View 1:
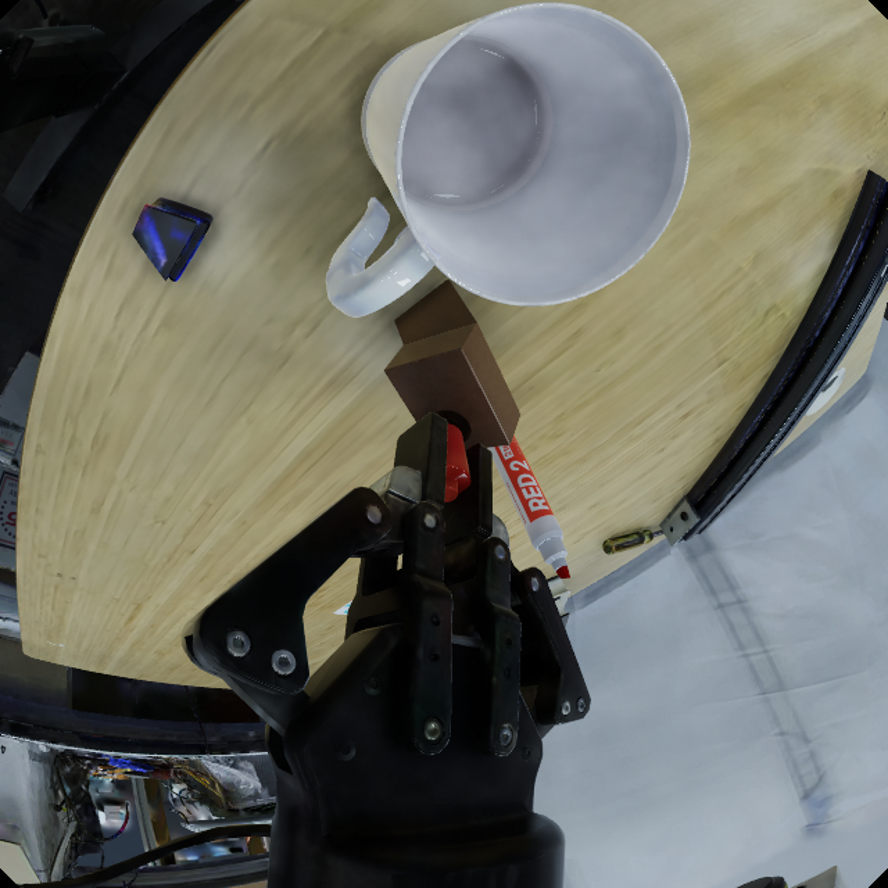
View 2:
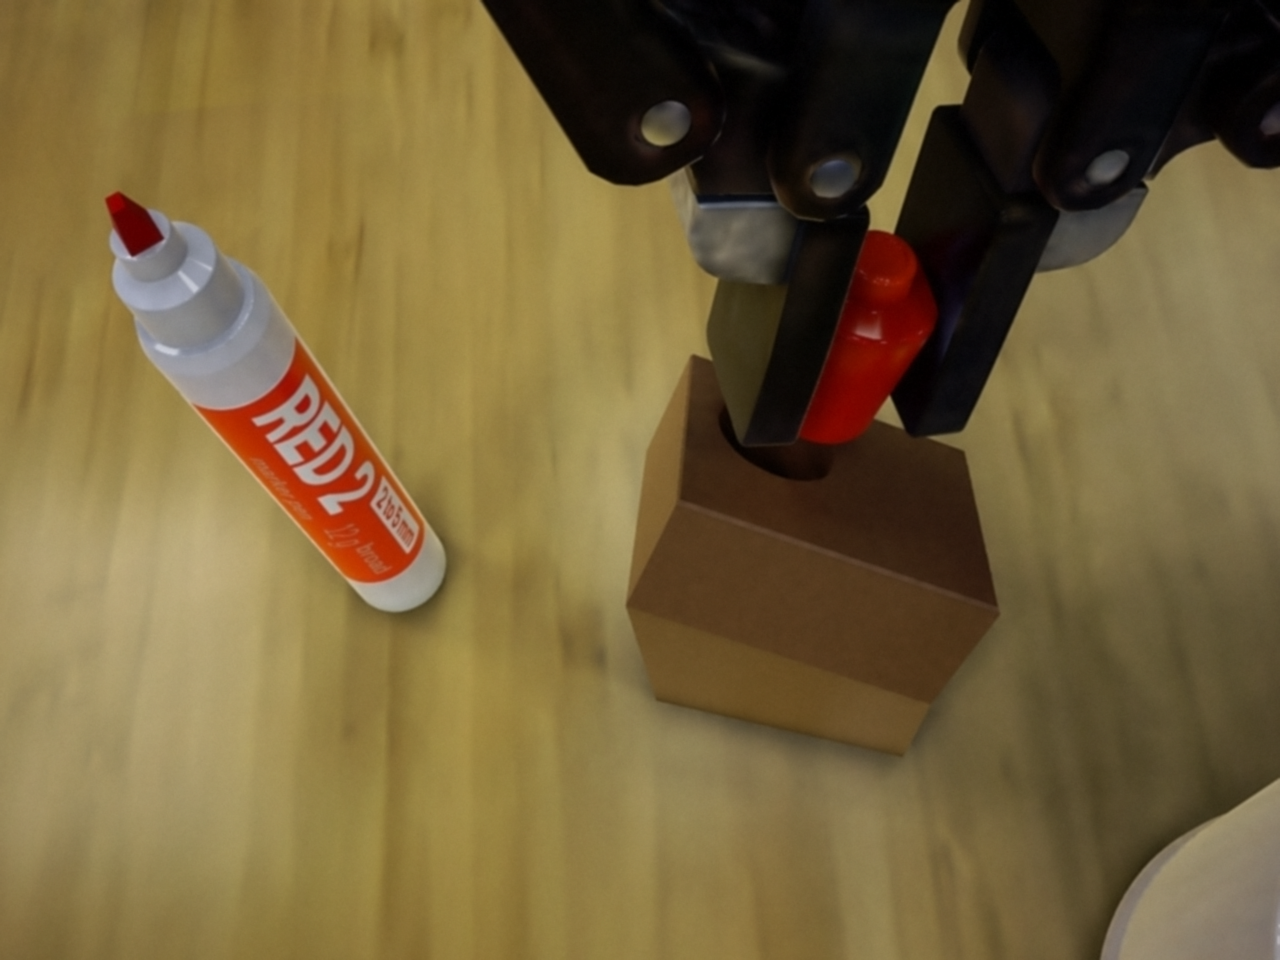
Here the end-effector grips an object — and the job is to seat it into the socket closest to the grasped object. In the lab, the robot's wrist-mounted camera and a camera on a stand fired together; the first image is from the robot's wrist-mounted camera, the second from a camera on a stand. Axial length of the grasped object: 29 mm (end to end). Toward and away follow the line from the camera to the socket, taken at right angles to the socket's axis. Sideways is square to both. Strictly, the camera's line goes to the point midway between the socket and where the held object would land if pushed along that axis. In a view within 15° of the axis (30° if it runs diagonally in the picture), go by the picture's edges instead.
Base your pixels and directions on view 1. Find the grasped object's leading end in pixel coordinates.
(442, 437)
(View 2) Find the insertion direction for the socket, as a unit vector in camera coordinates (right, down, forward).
[-0.34, 0.73, 0.59]
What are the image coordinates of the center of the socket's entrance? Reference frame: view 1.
(450, 427)
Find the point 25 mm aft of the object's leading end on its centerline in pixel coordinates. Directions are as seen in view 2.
(873, 275)
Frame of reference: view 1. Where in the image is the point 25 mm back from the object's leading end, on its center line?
(445, 487)
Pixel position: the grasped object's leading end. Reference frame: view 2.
(819, 398)
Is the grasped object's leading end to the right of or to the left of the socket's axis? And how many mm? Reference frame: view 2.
right, 2.6 mm
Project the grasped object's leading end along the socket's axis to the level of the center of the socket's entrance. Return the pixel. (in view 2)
(791, 447)
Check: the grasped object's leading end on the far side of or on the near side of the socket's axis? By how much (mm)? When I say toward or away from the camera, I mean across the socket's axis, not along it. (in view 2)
near side, 0.4 mm
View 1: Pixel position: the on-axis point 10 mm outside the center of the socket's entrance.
(442, 443)
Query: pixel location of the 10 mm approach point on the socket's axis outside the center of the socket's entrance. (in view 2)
(805, 383)
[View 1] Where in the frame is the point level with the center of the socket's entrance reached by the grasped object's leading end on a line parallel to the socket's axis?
(450, 422)
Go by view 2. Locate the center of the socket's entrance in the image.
(776, 438)
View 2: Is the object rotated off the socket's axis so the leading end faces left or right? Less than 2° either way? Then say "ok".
right
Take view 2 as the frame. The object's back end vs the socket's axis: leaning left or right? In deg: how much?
left, 3°
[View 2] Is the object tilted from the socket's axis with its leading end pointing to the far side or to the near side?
far side
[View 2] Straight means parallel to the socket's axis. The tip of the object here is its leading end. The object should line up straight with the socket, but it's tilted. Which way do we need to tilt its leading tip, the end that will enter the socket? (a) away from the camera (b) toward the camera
b
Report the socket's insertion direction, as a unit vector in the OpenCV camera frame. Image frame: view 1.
[0.33, -0.67, 0.66]
